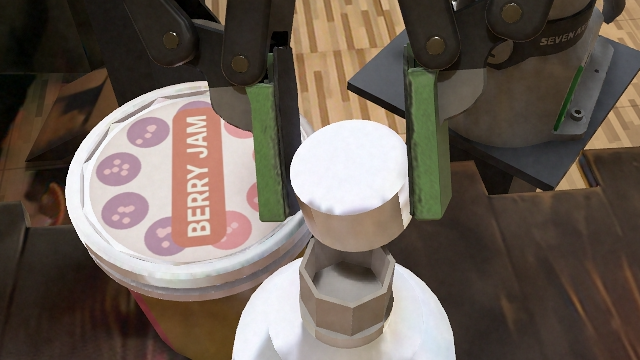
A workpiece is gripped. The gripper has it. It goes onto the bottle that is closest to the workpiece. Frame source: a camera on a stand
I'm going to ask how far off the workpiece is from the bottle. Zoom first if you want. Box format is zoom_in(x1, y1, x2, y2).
zoom_in(200, 50, 510, 360)
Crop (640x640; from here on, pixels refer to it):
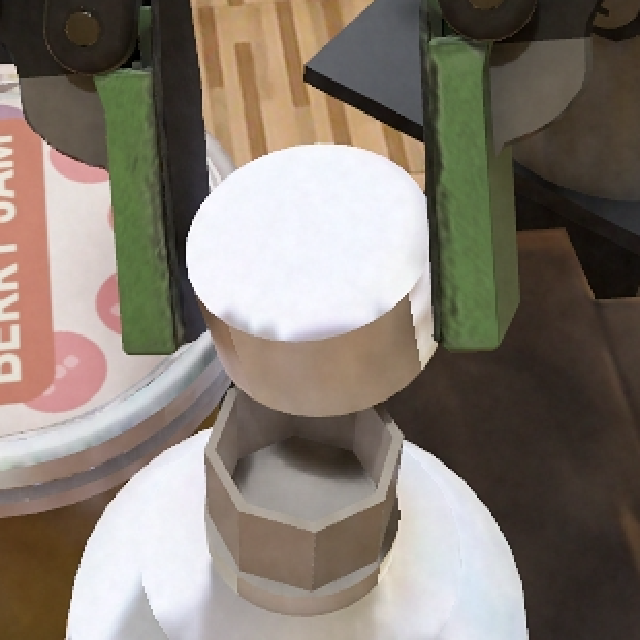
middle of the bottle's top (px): (304, 443)
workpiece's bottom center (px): (327, 317)
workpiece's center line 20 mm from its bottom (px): (305, 230)
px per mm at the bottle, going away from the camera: 6.1
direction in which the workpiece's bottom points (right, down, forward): [0.19, 0.60, 0.78]
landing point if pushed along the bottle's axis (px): (326, 344)
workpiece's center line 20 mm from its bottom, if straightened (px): (332, 224)
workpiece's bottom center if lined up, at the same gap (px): (305, 417)
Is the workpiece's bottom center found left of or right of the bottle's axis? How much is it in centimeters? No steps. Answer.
right, 0.24 cm
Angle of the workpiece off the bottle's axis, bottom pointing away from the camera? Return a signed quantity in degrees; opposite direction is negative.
+3
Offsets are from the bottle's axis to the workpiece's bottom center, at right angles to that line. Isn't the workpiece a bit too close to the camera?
No
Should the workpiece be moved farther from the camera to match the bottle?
No
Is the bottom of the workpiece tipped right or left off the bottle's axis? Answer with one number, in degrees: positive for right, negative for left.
+10
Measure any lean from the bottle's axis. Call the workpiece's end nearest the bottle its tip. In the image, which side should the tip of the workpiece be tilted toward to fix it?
Left
